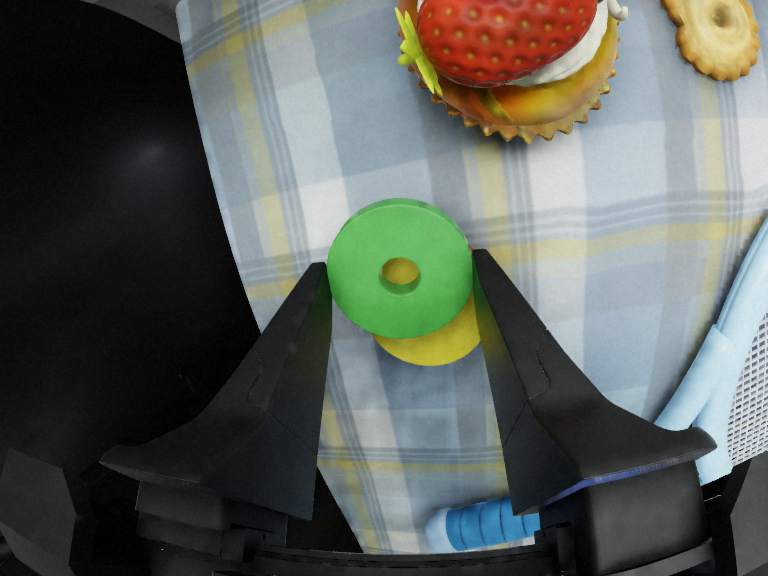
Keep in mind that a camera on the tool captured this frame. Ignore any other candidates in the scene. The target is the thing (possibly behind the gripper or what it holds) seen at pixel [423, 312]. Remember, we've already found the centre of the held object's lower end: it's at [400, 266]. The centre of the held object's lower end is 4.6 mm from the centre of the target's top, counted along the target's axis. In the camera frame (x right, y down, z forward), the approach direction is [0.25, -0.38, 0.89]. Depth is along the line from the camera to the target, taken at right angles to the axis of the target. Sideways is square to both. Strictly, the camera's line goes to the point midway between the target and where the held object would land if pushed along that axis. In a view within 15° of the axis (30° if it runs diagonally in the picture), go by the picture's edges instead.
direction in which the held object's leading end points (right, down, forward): [0.08, -0.45, 0.89]
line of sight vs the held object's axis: 23 degrees
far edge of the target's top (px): [399, 360]
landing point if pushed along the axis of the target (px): [403, 261]
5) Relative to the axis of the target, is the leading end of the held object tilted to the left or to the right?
left
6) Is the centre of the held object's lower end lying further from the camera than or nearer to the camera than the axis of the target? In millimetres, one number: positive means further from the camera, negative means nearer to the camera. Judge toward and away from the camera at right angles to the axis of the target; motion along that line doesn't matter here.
-13.5
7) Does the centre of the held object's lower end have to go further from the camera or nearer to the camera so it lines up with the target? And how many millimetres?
further, 13.5 mm
